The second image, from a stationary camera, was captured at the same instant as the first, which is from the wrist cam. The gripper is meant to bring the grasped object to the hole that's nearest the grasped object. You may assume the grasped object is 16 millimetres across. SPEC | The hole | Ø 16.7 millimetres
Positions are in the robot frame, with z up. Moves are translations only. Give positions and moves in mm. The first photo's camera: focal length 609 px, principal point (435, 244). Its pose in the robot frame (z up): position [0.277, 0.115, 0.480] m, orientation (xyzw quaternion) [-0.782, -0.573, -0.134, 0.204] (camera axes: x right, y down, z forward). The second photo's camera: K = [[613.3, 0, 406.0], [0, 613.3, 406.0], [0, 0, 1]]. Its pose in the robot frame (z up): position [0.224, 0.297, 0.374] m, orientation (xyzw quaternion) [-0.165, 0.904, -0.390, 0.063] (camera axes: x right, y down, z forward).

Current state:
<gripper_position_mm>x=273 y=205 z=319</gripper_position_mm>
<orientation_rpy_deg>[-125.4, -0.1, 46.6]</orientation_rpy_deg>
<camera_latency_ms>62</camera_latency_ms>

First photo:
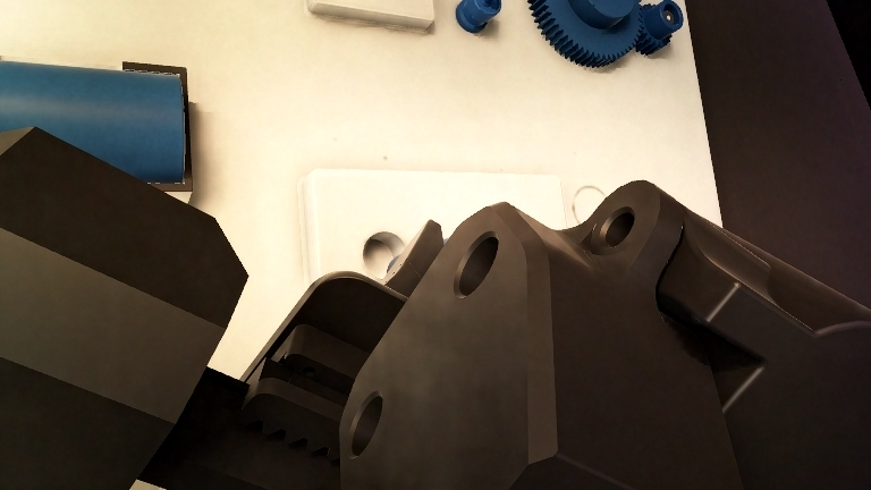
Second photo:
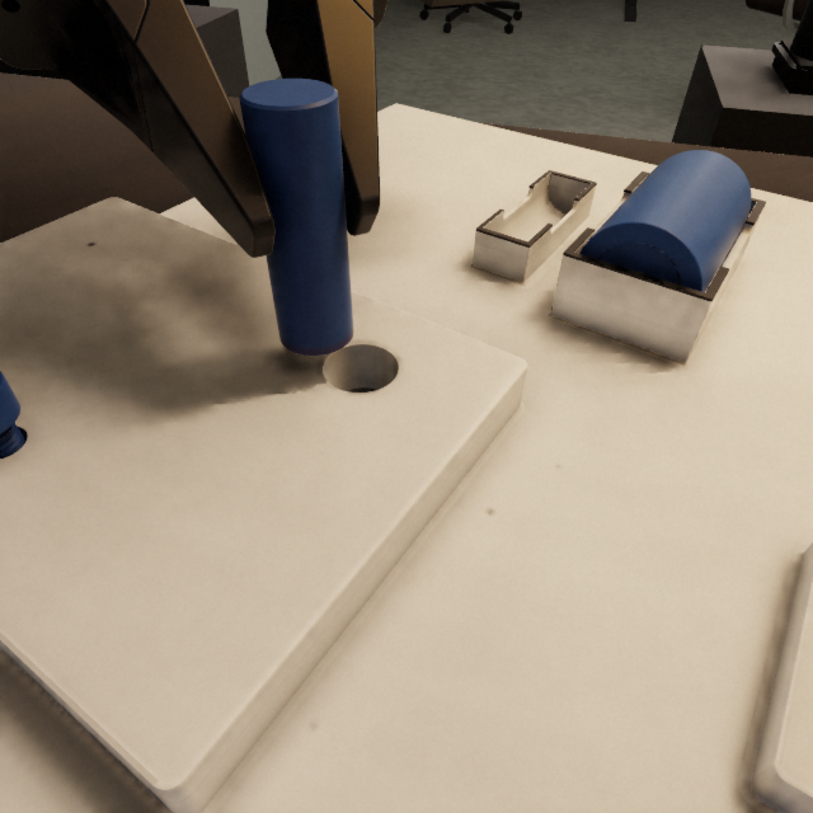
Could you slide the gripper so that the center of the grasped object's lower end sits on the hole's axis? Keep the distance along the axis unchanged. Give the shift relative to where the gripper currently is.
x=-9 y=-2 z=0
